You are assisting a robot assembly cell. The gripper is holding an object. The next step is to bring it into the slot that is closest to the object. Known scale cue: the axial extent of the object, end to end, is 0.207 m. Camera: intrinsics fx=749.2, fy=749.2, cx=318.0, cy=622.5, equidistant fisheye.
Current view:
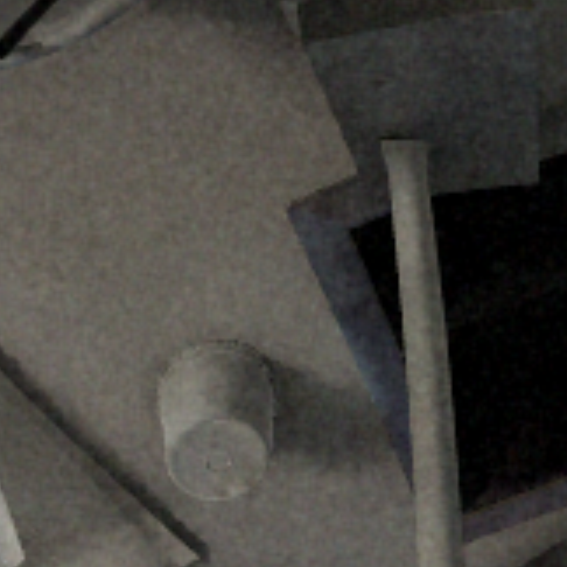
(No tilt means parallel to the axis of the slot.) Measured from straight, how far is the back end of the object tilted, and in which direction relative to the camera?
4°, toward the camera
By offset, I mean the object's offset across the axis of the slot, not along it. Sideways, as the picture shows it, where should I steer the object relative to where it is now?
Further left
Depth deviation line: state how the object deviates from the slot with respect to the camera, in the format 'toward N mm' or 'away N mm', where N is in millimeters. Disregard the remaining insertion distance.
toward 3.0 mm
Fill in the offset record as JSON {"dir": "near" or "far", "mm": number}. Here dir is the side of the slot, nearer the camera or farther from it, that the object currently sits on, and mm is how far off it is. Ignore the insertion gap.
{"dir": "near", "mm": 3.0}
